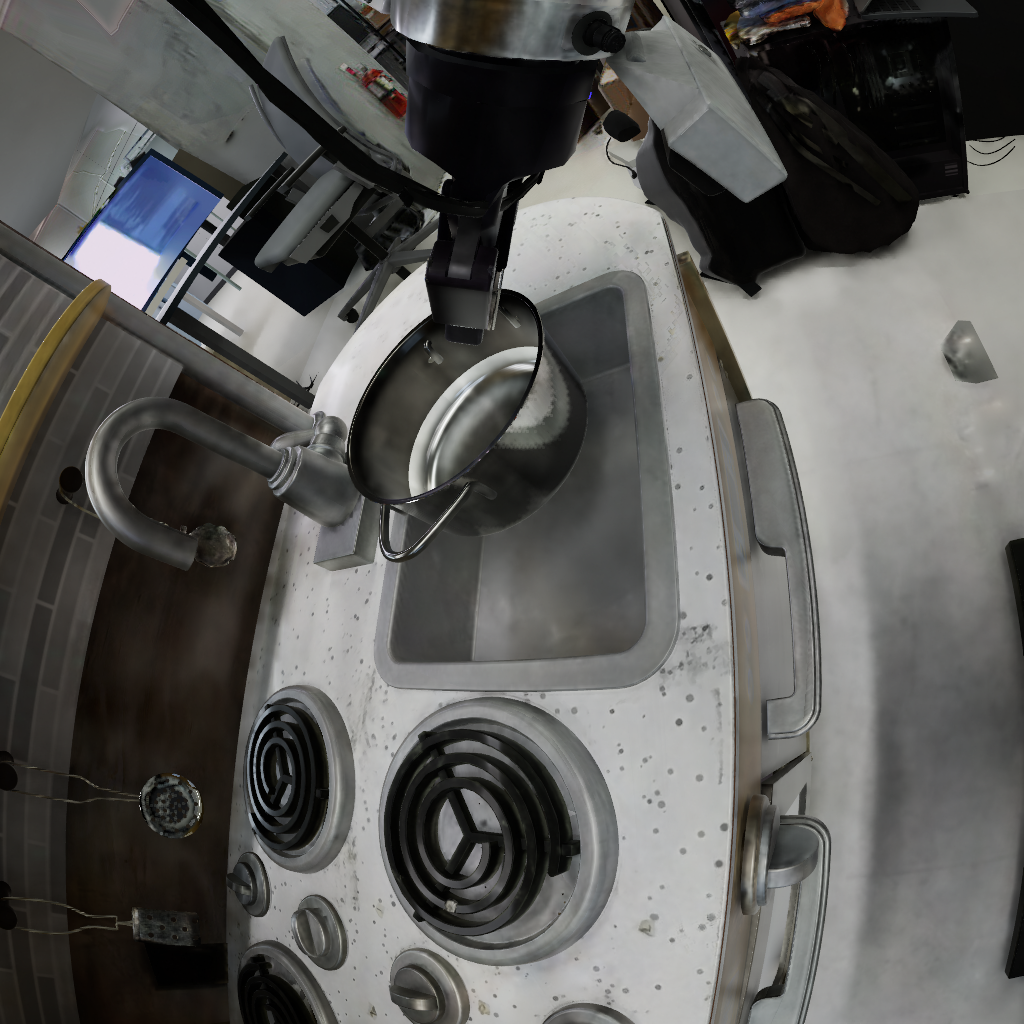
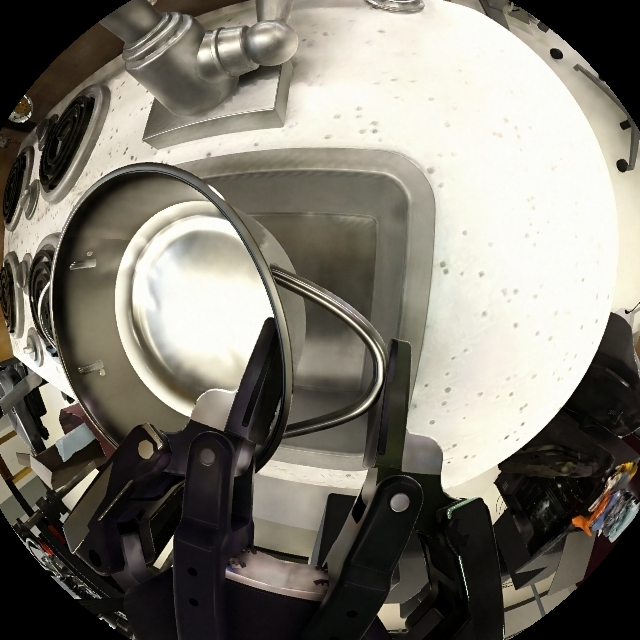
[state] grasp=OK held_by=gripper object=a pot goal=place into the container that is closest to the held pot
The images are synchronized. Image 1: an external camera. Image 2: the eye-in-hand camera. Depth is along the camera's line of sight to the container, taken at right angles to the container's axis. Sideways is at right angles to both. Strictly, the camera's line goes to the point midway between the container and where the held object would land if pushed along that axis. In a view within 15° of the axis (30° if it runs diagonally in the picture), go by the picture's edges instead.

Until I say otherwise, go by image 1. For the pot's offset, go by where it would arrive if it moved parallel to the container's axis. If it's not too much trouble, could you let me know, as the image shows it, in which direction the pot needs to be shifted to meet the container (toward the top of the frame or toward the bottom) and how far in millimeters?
Toward the bottom of the frame, 5.3 mm
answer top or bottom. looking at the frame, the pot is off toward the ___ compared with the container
top
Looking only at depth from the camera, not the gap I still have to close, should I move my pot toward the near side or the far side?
Toward the near side.
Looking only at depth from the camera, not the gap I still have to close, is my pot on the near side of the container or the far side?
It's on the far side.
